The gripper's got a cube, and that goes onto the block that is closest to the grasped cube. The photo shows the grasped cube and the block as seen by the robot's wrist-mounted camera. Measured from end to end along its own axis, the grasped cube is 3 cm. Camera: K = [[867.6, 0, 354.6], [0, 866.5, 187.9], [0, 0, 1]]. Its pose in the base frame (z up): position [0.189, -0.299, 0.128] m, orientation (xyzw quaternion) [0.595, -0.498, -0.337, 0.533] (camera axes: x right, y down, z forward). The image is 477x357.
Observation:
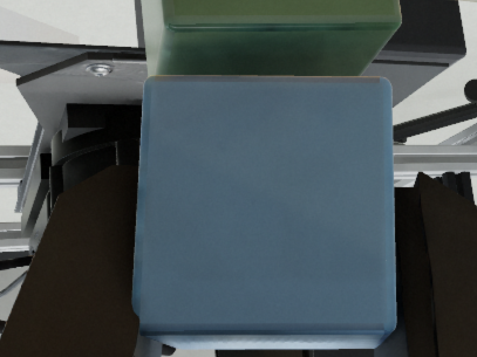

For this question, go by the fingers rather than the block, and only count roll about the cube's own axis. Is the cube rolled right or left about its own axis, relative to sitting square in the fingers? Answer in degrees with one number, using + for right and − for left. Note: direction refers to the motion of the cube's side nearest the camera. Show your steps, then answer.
Across its leading end, its midline runs from (163, 111) to (384, 113)
Square in the fingers, that would run from (162, 108) to (383, 116)
So it's rolled about 6° left
=> -6

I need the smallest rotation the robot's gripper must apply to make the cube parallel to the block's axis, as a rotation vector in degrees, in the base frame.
[7, 0, 0]

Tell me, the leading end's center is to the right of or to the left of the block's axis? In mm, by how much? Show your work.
Leading end at (274, 112), block at (268, 71)
Gap along the axis ≈ 5.8 mm
Pushed straight on, it lands at (269, 71)
Its miss has a component of 1.7 px right
Scale that way ≈ 7.53 px/mm
Offset = 1.7 / 7.53 = 0.2 mm
=> right, 0.2 mm

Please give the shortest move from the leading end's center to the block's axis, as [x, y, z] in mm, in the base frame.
[-0.1, 0.2, 0.0]

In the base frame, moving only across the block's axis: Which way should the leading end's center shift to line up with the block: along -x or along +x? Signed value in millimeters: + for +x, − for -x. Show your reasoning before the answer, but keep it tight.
Move right ≈ -0.2 mm, along [0.22, -0.97, 0.00]
Move to the far side ≈ 0.1 mm, along [-0.97, -0.22, 0.00]
x: -0.2 × 0.22 + 0.1 × -0.97 = -0.1 mm
=> -0.1

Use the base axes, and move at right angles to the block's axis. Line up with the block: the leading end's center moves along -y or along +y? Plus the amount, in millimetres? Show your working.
Move right ≈ -0.2 mm, along [0.22, -0.97, 0.00]
Move to the far side ≈ 0.1 mm, along [-0.97, -0.22, 0.00]
y: -0.2 × -0.97 + 0.1 × -0.22 = 0.2 mm
=> +y, 0.2 mm

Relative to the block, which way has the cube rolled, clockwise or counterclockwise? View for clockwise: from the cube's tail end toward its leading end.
counterclockwise

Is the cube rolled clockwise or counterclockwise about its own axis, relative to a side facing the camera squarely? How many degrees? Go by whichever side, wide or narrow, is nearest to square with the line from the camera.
counterclockwise, 4°

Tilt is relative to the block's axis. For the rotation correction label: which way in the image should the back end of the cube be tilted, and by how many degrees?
Right, 7°

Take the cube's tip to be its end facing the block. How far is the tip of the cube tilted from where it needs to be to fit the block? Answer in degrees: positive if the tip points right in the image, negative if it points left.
+7°

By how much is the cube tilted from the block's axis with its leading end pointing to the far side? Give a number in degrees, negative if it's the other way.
1

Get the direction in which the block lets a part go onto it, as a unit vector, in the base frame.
[0.00, 0.00, -1.00]

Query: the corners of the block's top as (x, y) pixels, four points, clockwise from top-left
(163, 27), (407, 25), (344, 103), (149, 110)

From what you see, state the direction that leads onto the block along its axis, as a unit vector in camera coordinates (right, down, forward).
[-0.13, -0.97, 0.20]

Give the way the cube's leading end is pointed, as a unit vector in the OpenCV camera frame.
[0.00, -0.97, 0.24]

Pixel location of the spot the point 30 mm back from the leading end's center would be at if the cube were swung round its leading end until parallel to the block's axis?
(301, 341)
